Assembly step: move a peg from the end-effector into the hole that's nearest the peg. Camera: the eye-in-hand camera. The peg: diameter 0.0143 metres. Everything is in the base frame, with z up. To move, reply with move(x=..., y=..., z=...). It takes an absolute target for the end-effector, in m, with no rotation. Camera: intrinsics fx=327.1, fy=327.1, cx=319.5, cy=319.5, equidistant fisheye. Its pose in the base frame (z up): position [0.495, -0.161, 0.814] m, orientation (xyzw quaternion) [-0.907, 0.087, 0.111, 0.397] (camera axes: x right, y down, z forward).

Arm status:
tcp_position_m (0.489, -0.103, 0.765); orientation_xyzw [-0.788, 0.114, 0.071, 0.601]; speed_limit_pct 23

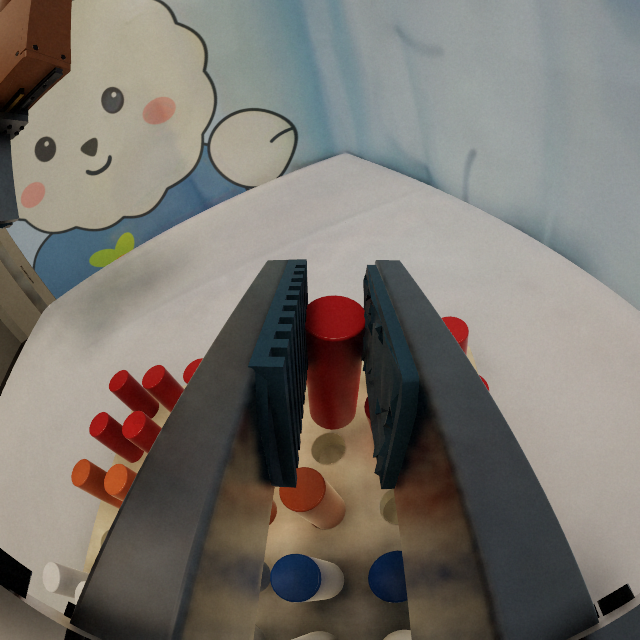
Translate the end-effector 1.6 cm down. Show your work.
Now at (0.489, -0.103, 0.765)
Move by (0.000, 0.000, -0.016)
x: 0.489 + 0.000 = 0.489
y: -0.103 + 0.000 = -0.103
z: 0.765 - 0.016 = 0.749
Final answer: move(x=0.489, y=-0.103, z=0.749)
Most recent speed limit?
23%
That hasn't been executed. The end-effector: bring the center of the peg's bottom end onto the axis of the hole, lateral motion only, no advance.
move(x=0.479, y=-0.100, z=0.765)
